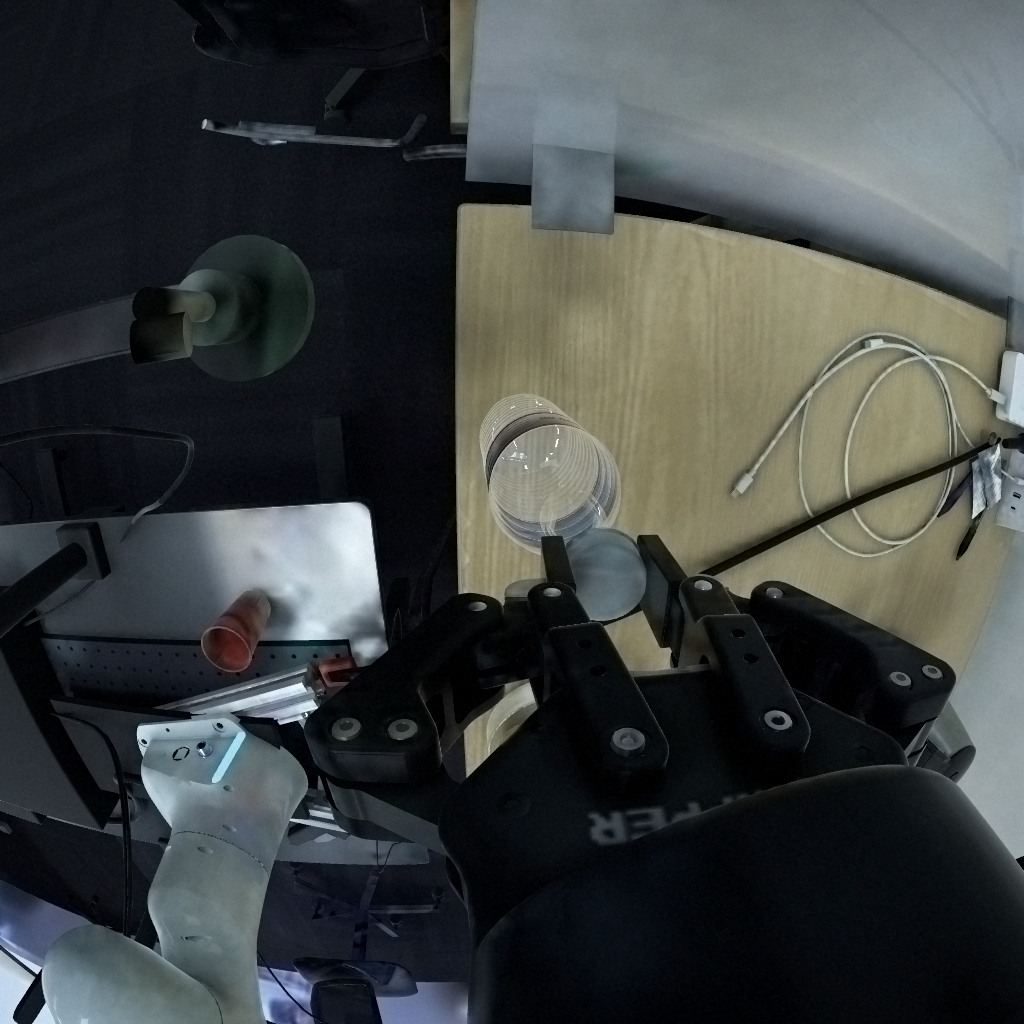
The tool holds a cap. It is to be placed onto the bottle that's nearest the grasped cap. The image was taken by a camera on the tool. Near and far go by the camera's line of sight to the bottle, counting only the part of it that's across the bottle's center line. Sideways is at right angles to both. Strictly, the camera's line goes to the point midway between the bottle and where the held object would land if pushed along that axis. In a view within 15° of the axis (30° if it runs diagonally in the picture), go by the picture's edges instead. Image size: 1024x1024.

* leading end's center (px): [599, 568]
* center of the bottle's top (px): [576, 527]
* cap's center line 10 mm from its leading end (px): [605, 582]
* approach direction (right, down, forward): [-0.09, -0.34, 0.94]
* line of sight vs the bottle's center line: 25°
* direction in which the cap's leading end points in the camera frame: [-0.01, -0.34, 0.94]
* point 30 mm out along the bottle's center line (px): [595, 559]
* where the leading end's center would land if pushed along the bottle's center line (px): [577, 528]
